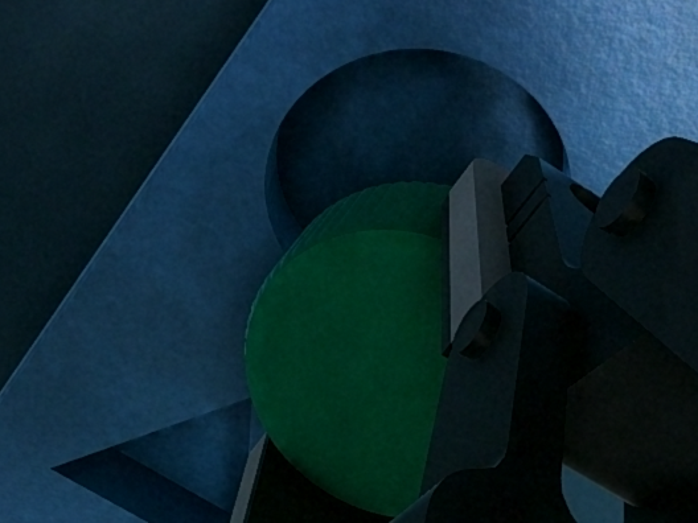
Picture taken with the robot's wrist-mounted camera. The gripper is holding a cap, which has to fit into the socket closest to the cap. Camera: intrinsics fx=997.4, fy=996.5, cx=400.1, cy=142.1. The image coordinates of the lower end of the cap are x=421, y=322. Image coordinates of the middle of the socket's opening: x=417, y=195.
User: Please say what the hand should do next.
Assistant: Swing the cap's back end 10° to the right and 7° further from the camera, pivoting on its leading end. Move the cap 1.6 mm to the left and 16.8 mm nearer to the camera. Then push it straight in.

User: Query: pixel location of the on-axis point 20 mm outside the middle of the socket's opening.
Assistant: x=412, y=268

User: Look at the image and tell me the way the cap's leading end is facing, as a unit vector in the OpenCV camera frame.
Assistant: [0.21, -0.27, 0.94]

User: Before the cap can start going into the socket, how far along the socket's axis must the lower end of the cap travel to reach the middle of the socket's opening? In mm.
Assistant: 6.1 mm

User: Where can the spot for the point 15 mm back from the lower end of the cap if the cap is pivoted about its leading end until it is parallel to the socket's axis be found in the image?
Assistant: x=419, y=388

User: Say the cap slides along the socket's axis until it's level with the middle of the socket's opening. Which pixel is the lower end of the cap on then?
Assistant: x=422, y=299
